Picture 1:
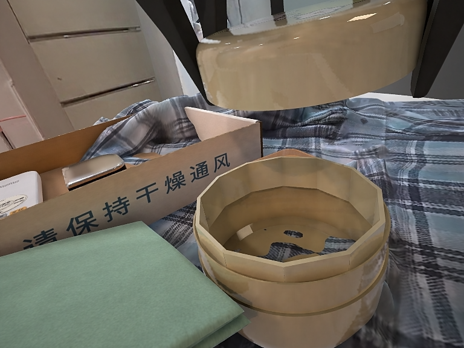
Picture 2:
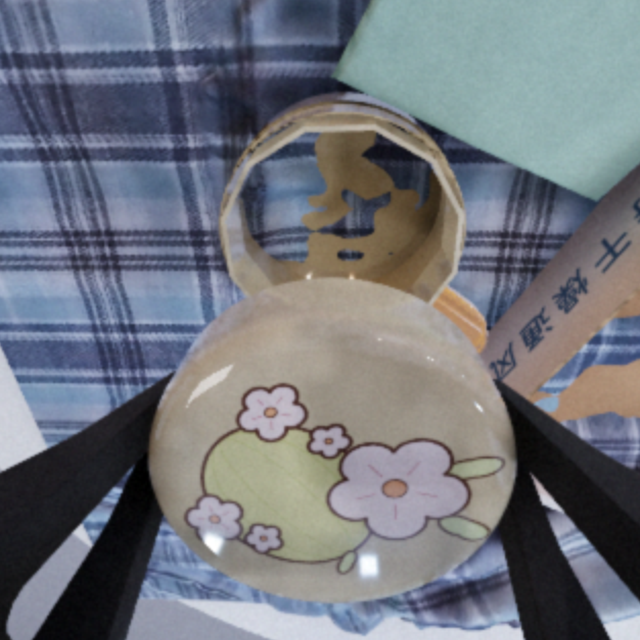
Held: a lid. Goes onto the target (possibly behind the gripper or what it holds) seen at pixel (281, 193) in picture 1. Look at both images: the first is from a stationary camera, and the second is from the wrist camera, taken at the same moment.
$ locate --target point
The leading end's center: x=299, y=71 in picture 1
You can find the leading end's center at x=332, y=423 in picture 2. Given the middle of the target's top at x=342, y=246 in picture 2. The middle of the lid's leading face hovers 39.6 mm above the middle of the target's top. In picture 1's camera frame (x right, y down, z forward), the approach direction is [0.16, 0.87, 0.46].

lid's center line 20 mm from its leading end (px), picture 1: x=295, y=11
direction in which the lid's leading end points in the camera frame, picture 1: [0.22, 0.81, 0.55]
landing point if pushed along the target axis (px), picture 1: x=302, y=162
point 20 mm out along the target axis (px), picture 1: x=277, y=145
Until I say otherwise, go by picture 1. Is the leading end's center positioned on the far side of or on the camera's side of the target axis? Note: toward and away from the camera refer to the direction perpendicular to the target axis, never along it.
far side
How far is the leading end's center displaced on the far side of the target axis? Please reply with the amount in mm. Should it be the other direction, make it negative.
26
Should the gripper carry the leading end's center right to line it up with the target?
no
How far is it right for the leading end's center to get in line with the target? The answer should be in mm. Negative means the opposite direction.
-9
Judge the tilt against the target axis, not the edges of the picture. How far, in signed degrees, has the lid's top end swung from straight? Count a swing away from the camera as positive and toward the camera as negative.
-7°
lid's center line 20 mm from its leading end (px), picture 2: x=330, y=495
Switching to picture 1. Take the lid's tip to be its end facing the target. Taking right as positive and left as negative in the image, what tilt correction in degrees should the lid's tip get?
-2°
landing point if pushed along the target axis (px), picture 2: x=335, y=325
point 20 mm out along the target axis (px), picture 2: x=341, y=282
